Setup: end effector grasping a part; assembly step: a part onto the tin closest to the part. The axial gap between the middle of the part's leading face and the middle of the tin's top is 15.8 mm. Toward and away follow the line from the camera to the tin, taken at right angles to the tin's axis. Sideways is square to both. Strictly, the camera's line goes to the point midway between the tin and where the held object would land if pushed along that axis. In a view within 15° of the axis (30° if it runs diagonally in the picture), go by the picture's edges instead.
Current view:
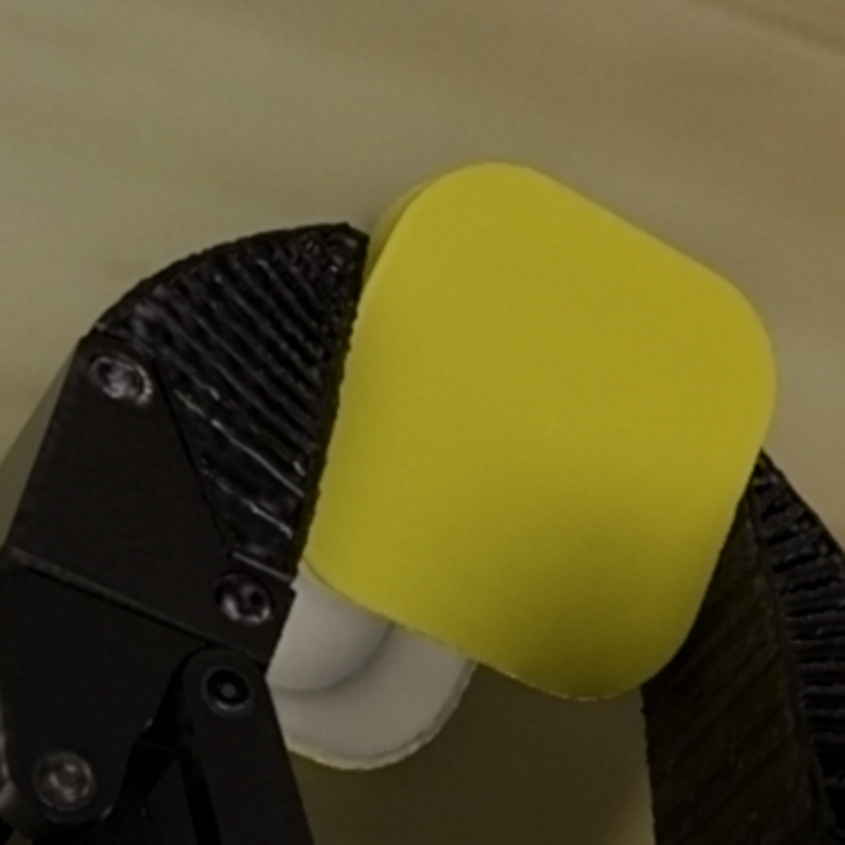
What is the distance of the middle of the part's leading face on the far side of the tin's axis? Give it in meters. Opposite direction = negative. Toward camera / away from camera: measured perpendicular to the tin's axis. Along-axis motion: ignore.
+0.009

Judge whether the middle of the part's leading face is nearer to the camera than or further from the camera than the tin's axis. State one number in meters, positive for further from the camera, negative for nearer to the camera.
+0.009

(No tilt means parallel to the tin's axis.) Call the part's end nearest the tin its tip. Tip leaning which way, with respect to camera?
Away from the camera.

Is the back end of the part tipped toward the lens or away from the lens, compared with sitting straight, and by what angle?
Toward the lens, 5.9°

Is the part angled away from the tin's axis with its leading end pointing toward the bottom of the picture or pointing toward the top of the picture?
Down

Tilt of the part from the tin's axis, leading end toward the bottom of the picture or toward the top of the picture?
Down

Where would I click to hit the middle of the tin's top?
[338, 534]

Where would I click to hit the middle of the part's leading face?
[515, 425]

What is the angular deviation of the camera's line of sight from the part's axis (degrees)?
21.0 degrees

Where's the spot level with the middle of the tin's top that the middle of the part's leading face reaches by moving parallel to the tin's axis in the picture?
[469, 408]
